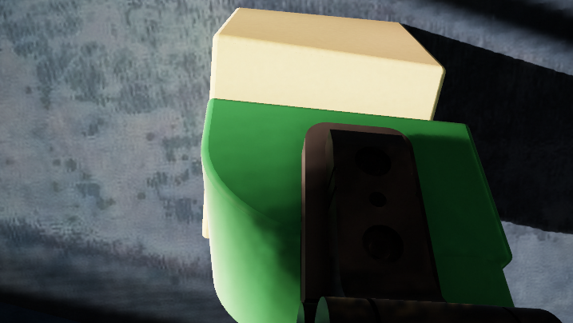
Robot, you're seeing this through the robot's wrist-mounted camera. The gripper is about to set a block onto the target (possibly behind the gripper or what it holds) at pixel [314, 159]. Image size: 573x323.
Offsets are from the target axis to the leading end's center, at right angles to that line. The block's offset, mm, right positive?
2 mm

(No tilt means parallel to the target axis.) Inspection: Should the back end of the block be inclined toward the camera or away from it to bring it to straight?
The back end should be inclined 25° toward the camera.

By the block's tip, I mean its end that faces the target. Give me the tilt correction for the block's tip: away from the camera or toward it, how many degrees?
Away from the camera, 25°

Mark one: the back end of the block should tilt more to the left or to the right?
right

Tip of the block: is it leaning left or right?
Right.

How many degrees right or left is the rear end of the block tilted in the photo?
3° left.

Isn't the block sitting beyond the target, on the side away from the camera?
Yes

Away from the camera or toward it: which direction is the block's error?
Away from the camera.

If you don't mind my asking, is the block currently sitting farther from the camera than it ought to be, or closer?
farther
